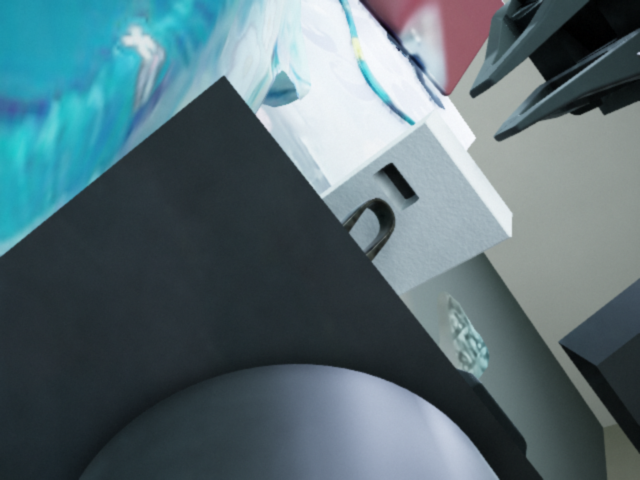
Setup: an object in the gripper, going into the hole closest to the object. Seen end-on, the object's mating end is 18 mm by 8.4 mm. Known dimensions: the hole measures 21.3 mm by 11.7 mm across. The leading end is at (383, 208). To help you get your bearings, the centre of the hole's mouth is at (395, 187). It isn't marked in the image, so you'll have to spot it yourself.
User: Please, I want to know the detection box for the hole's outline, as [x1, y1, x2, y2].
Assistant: [371, 161, 420, 212]
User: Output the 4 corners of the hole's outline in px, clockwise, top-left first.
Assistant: (371, 175), (391, 161), (420, 199), (399, 212)
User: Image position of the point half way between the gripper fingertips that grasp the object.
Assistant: (281, 321)
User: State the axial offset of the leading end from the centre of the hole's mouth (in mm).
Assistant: 24.3
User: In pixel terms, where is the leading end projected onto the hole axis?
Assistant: (383, 207)
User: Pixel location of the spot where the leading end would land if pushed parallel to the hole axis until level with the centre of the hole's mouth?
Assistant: (395, 189)
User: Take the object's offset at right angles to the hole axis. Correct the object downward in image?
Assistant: No
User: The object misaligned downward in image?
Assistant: Yes
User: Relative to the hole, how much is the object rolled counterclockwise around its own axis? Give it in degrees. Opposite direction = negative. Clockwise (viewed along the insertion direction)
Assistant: -2.2
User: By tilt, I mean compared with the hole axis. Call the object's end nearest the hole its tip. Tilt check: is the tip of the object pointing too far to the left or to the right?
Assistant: right
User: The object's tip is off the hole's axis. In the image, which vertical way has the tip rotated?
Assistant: Up
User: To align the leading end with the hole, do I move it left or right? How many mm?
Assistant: 0.2 mm left
